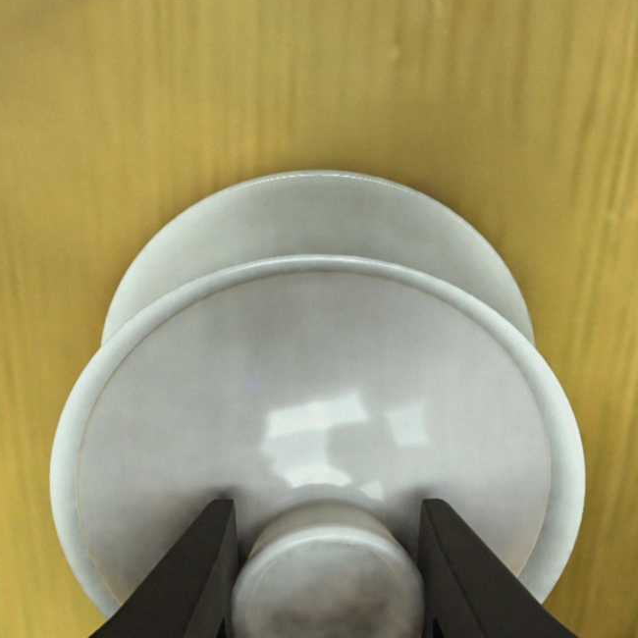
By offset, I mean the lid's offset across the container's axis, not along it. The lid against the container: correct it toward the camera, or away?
away
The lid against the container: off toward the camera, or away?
toward the camera
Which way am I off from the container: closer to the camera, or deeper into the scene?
Closer to the camera.
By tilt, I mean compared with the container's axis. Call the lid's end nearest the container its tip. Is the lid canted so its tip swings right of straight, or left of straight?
Left
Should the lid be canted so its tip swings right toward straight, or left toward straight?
Right
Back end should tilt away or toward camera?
away
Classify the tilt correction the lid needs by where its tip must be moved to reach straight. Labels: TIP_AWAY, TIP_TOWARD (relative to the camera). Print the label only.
TIP_TOWARD
